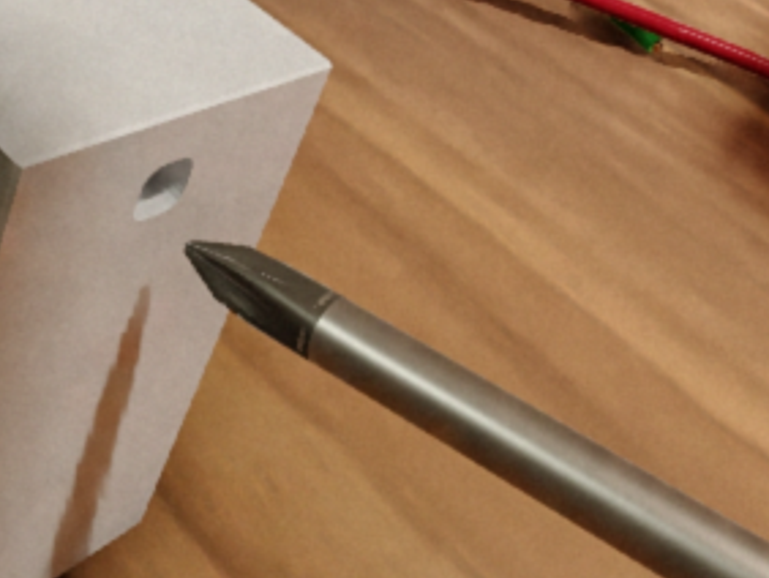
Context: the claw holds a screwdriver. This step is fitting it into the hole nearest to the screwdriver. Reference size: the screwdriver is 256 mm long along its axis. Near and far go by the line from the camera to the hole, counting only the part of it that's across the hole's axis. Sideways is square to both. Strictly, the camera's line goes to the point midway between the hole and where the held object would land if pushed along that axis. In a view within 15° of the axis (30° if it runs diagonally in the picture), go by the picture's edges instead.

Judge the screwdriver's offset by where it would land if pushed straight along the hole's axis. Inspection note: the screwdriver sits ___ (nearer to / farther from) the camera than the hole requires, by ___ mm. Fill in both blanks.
Farther from, 4.7 mm
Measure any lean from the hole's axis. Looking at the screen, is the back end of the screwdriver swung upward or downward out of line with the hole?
upward
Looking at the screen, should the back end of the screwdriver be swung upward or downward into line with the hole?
downward
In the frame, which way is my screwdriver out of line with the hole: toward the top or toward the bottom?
bottom
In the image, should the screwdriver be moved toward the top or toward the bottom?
Top
